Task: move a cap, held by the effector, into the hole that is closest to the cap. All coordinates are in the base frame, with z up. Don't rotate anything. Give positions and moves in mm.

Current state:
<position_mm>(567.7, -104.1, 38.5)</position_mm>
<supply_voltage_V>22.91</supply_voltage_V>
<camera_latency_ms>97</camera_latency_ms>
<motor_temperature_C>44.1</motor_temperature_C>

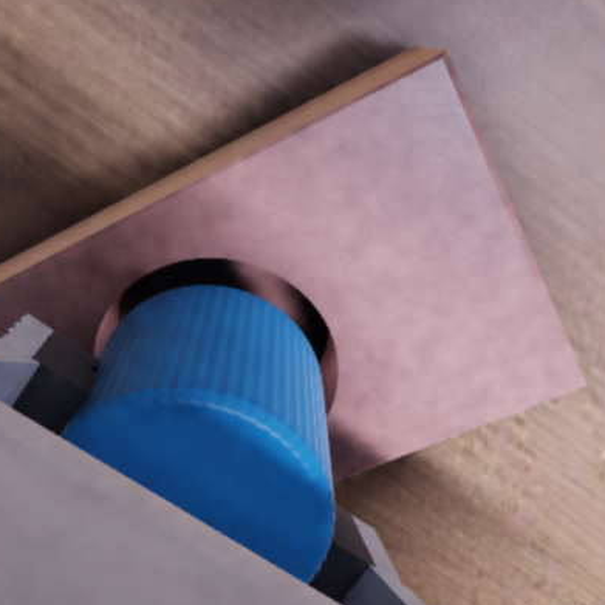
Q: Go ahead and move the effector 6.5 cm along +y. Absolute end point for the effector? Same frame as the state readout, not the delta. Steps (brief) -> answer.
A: Now at (567.7, -104.1, 38.5)
Move by (0.0, 65.0, 0.0)
x: 567.7 + 0.0 = 567.7
y: -104.1 + 65.0 = -39.1
z: 38.5 + 0.0 = 38.5
Answer: (567.7, -39.1, 38.5)
